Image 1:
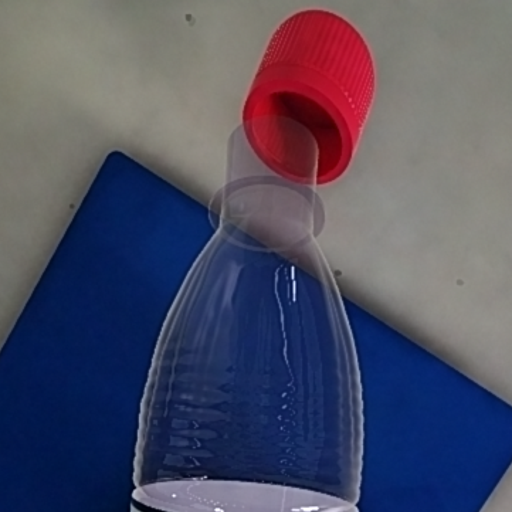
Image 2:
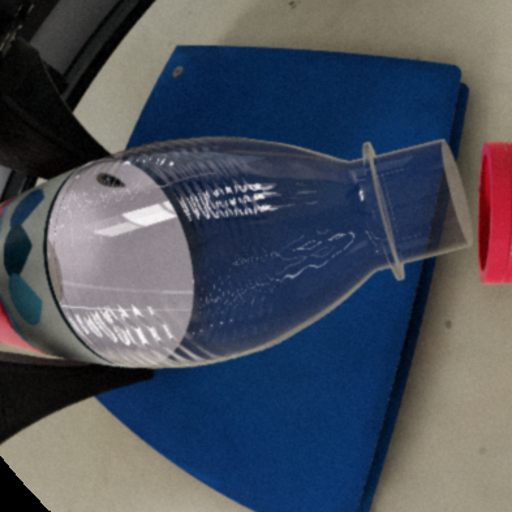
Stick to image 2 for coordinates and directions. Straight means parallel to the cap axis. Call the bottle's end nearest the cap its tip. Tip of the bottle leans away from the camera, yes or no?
Yes

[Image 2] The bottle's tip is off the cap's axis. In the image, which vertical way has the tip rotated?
Up

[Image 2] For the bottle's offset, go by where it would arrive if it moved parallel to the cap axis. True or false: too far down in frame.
False

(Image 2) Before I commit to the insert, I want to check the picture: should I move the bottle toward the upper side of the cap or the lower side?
Move it toward the lower side in the picture.

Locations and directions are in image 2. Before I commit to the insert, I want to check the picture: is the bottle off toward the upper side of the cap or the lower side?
It's off toward the upper side in the picture.

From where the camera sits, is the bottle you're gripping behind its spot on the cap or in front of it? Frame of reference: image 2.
Behind

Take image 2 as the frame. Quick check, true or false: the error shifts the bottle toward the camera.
False

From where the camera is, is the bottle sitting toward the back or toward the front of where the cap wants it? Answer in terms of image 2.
back
